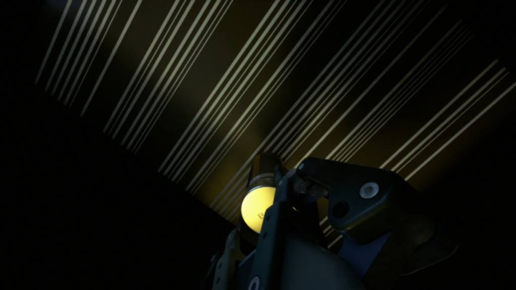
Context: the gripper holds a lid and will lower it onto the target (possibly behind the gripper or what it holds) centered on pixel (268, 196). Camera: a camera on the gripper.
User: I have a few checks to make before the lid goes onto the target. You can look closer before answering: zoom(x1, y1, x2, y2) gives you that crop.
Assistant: zoom(220, 160, 320, 260)
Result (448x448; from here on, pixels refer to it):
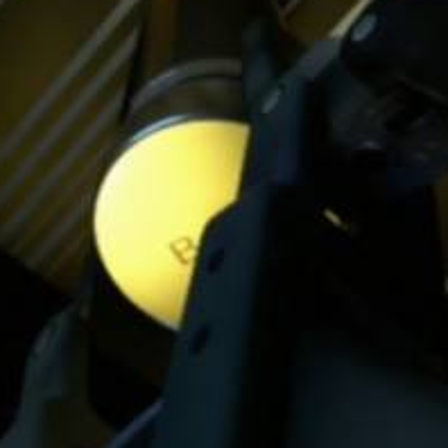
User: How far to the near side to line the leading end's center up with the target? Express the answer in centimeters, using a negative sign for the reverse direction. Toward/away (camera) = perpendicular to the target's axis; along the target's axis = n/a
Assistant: -0.04
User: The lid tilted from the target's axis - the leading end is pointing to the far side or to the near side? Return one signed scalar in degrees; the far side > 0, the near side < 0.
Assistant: 0.4
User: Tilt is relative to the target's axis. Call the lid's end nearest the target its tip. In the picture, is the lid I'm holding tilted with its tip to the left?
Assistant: No
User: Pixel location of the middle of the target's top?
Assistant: [218, 163]
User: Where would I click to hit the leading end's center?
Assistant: [217, 186]
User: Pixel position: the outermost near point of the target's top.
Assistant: [214, 65]
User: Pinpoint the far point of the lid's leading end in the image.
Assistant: [222, 286]
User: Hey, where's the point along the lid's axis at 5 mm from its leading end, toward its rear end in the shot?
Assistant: [216, 201]
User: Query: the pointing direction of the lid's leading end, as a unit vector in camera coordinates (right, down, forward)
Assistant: [0.09, -0.22, 0.97]
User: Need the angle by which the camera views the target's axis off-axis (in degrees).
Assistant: 31.1°
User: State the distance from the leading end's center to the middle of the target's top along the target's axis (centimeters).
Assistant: 0.86 cm
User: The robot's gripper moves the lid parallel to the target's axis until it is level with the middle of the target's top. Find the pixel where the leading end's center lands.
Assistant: [216, 161]
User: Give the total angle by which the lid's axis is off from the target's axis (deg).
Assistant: 2.7°
